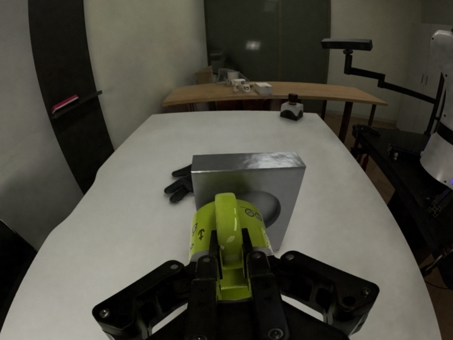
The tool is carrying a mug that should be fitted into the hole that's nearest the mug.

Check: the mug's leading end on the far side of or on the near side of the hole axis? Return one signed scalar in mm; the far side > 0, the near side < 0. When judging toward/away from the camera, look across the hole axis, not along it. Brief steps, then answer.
Leading end at (227, 224), hole at (248, 215)
Gap along the axis ≈ 18.8 mm
Pushed straight in, it lands at (226, 212)
Its miss has a component of 5.6 px to the near side
Scale that way ≈ 0.52 px/mm
Offset = 5.6 / 0.52 = 10.8 mm
Answer: -10.8
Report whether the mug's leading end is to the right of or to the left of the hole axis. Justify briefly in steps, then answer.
Leading end at (227, 224), hole at (248, 215)
Gap along the axis ≈ 18.8 mm
Pushed straight in, it lands at (226, 212)
Its miss has a component of 22.0 px left
Scale that way ≈ 0.8 px/mm
Offset = 22.0 / 0.8 = 27.5 mm
Answer: left
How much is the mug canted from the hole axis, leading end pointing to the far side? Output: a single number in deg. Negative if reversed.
1
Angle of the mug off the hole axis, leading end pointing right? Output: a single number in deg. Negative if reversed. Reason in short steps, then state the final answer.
Leading end at (227, 224)
50 mm back along its center line: (231, 261)
If it were straight, that would be at (230, 262)
The difference has a component of 0.5 px right
At about 1.0 px/mm, that's 0.5 / 1.0 = 0.5 mm
Its tail end leans asin(0.5 / 50) = 1° that way, so its leading end points left
Answer: -1
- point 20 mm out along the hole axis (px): (251, 227)
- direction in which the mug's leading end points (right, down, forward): [-0.08, -0.56, 0.83]
